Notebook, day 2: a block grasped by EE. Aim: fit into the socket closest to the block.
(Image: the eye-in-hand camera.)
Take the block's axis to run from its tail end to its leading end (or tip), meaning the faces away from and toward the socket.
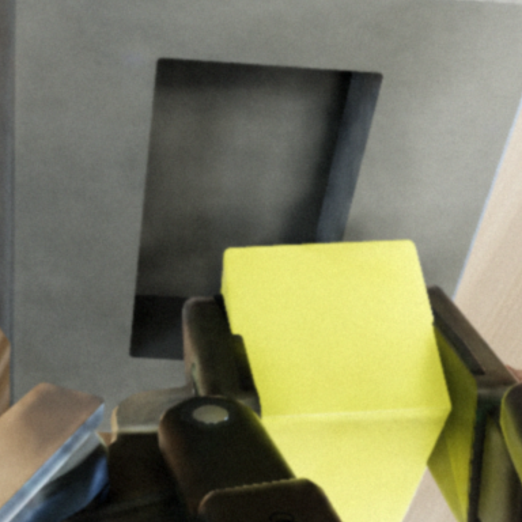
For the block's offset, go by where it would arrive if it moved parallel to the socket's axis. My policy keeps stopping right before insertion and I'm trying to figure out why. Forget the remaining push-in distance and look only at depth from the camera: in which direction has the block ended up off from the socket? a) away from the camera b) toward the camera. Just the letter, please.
a
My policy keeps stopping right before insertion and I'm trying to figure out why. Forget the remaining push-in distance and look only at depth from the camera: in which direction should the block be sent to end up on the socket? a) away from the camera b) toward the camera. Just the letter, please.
b
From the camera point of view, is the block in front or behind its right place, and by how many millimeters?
Behind, 19.5 mm
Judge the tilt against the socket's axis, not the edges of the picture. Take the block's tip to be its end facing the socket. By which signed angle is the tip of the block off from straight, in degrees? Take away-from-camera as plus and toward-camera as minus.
-14°
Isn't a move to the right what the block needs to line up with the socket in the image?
No
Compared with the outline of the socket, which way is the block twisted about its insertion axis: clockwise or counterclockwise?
It's twisted counterclockwise.
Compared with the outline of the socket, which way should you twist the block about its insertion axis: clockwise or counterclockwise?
Twist it clockwise.
